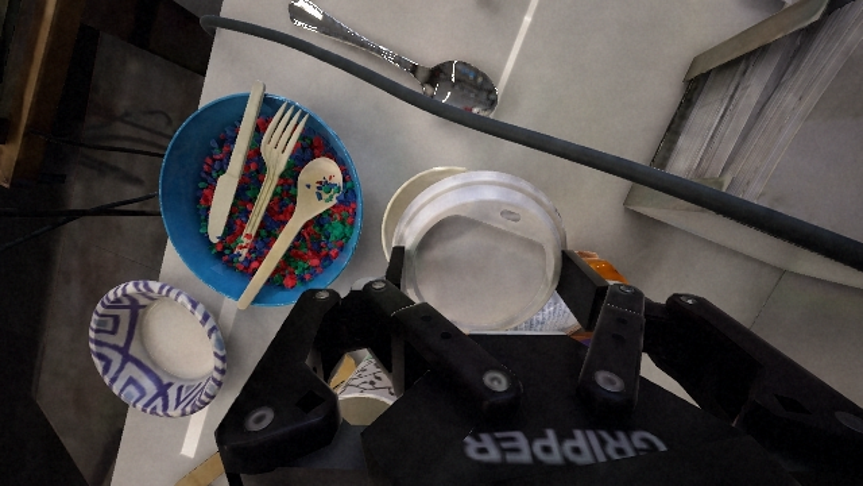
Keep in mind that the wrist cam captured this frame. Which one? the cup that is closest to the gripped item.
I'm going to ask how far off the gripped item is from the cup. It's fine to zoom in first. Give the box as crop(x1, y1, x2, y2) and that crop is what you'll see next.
crop(320, 100, 620, 400)
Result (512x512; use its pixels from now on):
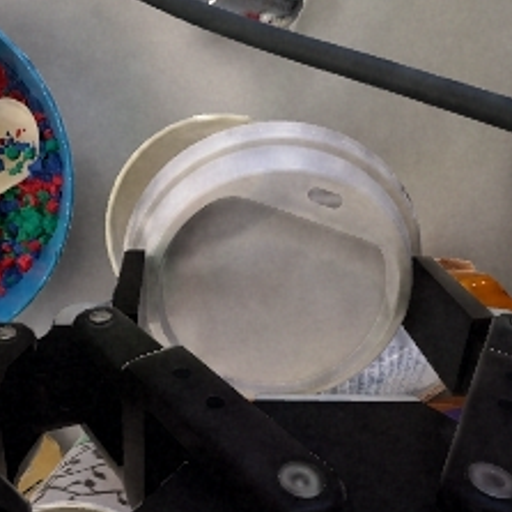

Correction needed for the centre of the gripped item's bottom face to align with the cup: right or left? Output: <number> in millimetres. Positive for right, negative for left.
-17.1

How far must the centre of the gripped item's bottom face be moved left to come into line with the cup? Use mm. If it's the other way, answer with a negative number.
+17.1

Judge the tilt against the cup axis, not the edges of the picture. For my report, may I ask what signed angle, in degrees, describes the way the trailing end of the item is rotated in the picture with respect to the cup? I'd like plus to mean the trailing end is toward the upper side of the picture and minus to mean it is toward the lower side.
-16°

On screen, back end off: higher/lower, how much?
Lower, 16°

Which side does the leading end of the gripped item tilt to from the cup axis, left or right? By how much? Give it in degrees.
left, 3 deg

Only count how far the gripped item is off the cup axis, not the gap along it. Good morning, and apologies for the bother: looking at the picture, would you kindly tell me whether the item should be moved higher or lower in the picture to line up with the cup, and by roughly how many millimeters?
Higher, by 5.9 mm

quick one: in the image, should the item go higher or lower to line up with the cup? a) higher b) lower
a

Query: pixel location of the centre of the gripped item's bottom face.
(269, 268)

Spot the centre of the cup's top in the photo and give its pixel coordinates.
(219, 231)

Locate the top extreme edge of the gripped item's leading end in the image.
(278, 120)

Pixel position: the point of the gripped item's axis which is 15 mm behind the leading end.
(275, 293)

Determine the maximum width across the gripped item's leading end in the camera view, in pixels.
299 px

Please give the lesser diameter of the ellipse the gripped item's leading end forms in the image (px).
263 px

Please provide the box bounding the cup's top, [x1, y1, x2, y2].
[105, 114, 337, 342]

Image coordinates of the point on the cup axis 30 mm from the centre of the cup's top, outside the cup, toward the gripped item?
(216, 244)

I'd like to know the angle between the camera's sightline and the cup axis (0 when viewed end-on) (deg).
8 deg

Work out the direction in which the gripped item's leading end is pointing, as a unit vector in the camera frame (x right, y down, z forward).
[0.03, -0.42, 0.91]

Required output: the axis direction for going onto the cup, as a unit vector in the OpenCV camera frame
[0.08, -0.16, 0.98]

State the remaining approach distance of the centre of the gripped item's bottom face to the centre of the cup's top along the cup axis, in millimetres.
Can't tell exactly from nearly end-on: roughly 34 to 56 mm. A side view would settle it.

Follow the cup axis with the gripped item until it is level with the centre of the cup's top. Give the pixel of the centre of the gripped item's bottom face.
(263, 247)
